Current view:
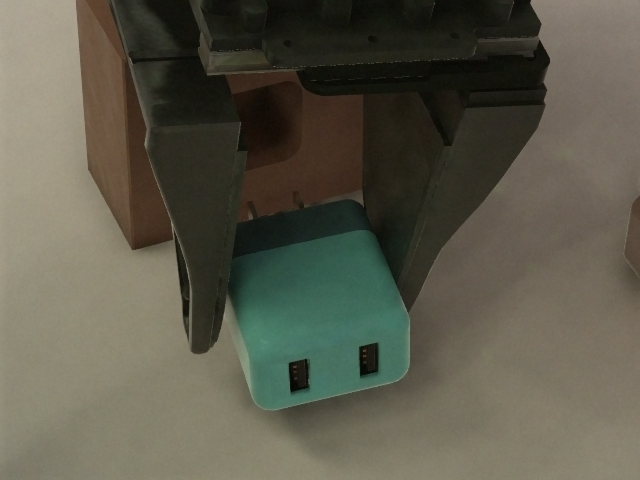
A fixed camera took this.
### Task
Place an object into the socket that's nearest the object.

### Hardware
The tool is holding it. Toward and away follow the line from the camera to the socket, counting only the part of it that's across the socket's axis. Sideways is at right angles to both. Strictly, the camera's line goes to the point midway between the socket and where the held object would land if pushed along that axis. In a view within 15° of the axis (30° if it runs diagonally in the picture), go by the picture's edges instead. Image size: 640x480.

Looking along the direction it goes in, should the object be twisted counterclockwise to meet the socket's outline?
No.

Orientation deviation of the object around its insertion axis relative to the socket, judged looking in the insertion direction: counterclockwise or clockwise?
counterclockwise

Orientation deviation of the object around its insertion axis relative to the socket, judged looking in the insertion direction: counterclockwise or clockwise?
counterclockwise

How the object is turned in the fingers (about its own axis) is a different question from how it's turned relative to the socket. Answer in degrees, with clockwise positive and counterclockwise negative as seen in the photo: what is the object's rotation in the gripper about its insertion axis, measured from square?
-11.8°

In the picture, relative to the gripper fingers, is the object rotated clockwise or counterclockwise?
It's rotated counterclockwise.

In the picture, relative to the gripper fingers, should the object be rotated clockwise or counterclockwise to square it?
It should be rotated clockwise.

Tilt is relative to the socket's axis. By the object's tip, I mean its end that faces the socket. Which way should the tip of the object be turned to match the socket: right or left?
Left
